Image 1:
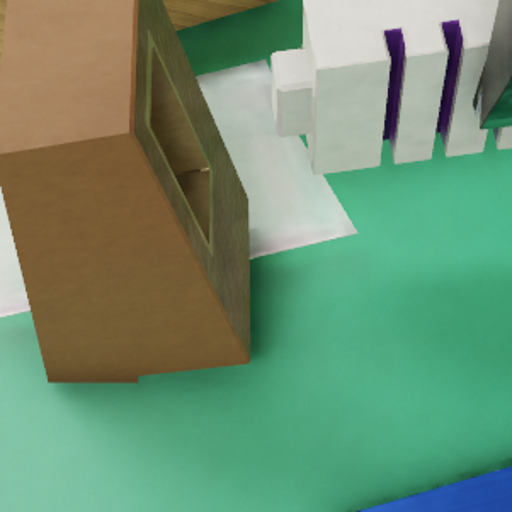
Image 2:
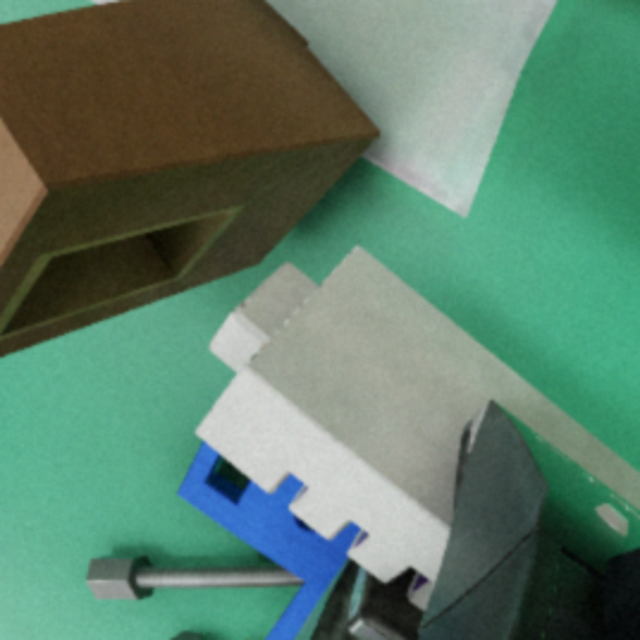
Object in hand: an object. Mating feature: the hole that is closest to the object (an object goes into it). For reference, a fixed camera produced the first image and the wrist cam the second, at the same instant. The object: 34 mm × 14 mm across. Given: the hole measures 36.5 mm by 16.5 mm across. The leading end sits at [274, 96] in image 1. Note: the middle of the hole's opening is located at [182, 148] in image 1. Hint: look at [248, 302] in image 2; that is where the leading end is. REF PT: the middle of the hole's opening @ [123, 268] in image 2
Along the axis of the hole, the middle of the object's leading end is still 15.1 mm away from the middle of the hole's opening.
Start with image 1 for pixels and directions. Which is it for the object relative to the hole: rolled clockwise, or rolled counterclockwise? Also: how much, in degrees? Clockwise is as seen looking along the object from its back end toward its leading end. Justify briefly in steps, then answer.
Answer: Across its leading end, its midline runs from [270, 76] to [277, 115]
Matched to the hole, that would run from [270, 78] to [277, 114]
So it's rolled about 5° counterclockwise
Answer: counterclockwise, 5 degrees
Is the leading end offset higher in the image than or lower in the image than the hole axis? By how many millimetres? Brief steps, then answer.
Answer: Leading end at [274, 96], hole at [182, 148]
Gap along the axis ≈ 15.1 mm
Pushed straight in, it lands at [188, 110]
Its miss has a component of 36.7 px toward the top of the picture
Scale that way ≈ 5.85 px/mm
Offset = 36.7 / 5.85 = 6.3 mm
Answer: higher, 6.3 mm
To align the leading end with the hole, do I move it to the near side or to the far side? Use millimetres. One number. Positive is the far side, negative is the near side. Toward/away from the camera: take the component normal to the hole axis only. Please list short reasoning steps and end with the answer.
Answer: Image 1: leading end at [274, 96], hole at [182, 148]
Image 2: leading end at [248, 302], hole at [123, 268]
Let g be the gap along the axis, d the offset away from image 1's camera, and s the offset downward in image 1
s ≈ -6.3 mm
In image 1 it looks 16.8 mm out along the axis: 0.97 g + 0.22 d = 16.8
In image 2 it looks 10.5 mm across the axis (right is positive): 0.98 d - 0.18 s = 10.5
Solving: g = 15.2 mm, d = 9.6 mm
Answer: -9.6
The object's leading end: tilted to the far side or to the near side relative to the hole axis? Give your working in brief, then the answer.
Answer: If it were straight, the object would be seen about 81° from end-on
It's seen about 94° from end-on
Its back end leans 94 - 81 = 13° to the far side, so its leading end points to the near side
Answer: near side
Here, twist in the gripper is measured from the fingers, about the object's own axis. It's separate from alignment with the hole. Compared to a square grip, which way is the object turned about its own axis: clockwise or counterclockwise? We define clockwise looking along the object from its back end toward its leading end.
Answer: counterclockwise
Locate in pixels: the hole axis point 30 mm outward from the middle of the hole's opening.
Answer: [361, 120]
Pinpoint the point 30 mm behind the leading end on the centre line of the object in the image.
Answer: [452, 70]
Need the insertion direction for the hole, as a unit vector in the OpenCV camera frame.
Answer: [-0.94, 0.12, 0.33]
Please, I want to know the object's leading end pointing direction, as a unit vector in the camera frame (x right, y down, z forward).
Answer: [-0.99, 0.13, 0.10]
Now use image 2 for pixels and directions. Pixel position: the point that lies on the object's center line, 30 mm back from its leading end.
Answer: [427, 448]
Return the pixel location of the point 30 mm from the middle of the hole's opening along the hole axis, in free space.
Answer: [255, 445]
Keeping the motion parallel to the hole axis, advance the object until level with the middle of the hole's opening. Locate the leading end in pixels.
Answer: [181, 214]
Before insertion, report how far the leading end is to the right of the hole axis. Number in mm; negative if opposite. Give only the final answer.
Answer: 10.7
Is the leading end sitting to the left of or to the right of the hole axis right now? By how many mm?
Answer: right, 10.7 mm
